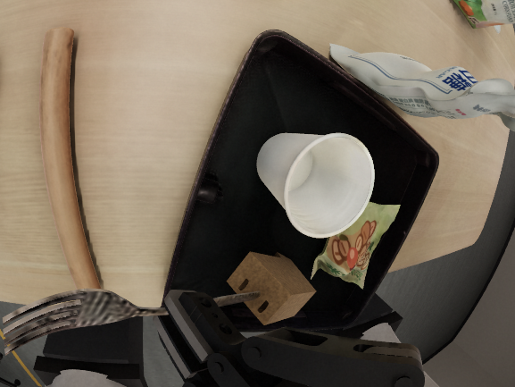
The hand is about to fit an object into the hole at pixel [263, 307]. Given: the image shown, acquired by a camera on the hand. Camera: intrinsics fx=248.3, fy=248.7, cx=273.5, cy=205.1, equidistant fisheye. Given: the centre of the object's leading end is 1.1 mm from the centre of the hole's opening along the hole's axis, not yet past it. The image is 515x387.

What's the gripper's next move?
Tilt the object's tail end 3 degrees toward the top of the picture and 2 degrees away from the viewer, pivoting on its leading end. Move the object 10 mm toward the bottom of the picture and 2 mm toward the viewer. Then guide it straight in.
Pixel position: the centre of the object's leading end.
[259, 295]
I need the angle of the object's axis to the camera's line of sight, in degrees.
28
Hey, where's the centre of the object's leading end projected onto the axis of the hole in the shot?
[262, 307]
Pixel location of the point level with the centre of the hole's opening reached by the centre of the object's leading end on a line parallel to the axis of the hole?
[259, 295]
